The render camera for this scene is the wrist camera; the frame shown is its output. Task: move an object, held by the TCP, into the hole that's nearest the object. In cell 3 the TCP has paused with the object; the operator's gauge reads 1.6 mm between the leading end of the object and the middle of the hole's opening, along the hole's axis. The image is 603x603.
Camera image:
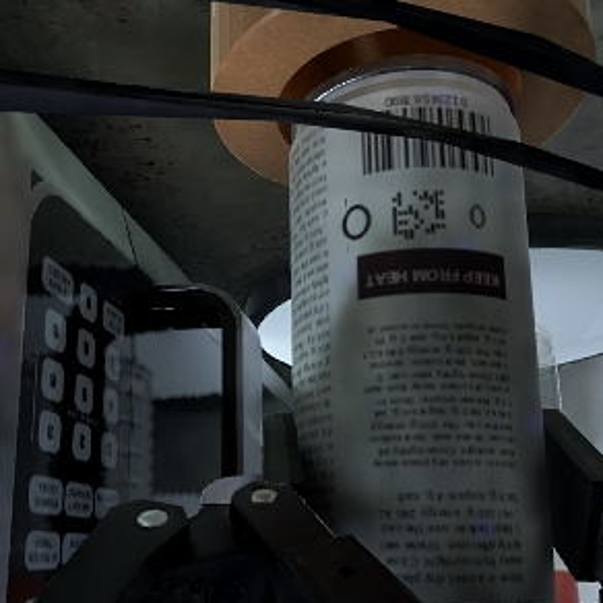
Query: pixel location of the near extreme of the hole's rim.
(390, 28)

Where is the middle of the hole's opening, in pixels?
(395, 111)

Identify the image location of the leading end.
(399, 124)

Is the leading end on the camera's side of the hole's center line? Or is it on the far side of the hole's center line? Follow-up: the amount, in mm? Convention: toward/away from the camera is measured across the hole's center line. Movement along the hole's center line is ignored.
3.1 mm to the far side

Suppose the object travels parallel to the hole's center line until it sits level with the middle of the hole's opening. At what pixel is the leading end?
(399, 118)

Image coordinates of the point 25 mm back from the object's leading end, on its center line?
(404, 221)

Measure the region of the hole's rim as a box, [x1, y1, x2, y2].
[276, 27, 521, 172]

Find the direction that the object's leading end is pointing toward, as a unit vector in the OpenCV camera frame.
[0.00, -0.98, 0.19]
